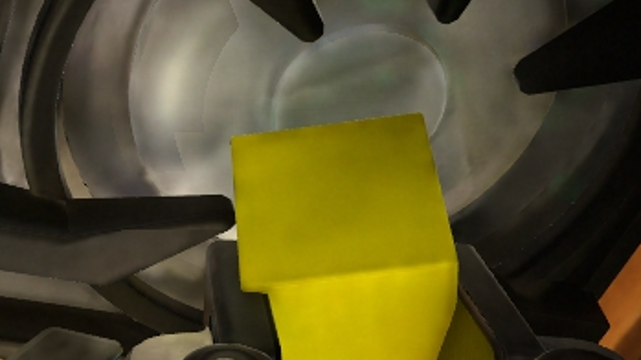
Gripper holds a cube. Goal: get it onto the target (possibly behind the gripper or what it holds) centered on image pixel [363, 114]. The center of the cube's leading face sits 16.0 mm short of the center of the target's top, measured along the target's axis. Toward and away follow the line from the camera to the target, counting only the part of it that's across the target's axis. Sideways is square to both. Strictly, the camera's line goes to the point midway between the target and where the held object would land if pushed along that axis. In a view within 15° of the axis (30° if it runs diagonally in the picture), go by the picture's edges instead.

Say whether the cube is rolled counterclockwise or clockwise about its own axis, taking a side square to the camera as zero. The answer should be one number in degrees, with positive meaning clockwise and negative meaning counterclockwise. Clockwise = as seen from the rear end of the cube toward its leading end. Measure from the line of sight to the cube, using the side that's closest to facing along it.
2
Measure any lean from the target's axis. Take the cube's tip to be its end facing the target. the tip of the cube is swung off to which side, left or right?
right
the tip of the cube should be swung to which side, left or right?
left
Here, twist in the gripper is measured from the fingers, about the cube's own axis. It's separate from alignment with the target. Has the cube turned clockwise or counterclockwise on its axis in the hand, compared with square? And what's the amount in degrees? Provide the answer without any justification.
Counterclockwise, 12 degrees
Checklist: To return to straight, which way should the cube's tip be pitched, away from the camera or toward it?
The tip should be pitched 6° away from the camera.
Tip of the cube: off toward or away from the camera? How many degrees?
Toward, 6°
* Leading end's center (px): [331, 186]
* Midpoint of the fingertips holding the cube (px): [337, 289]
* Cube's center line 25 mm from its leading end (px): [350, 313]
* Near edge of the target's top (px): [336, 48]
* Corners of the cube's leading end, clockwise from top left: [229, 134], [422, 109], [423, 232], [251, 253]
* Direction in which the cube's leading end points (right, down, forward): [-0.03, -0.75, 0.66]
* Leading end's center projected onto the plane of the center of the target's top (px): [308, 129]
